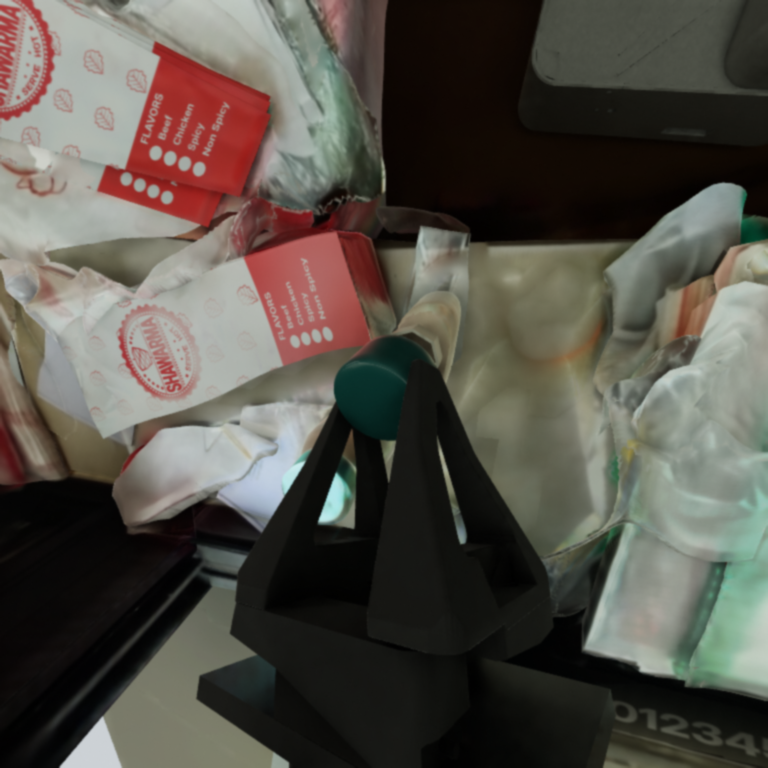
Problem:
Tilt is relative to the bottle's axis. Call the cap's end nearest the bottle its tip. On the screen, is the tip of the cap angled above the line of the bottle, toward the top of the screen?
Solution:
Yes
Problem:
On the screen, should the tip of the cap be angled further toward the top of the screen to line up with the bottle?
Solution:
No
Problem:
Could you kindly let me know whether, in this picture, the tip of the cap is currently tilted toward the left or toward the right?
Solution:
The tip is tilted toward the right.
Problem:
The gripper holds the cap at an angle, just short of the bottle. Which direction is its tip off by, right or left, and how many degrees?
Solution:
Right, 10 degrees
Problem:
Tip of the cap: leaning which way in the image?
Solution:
Right
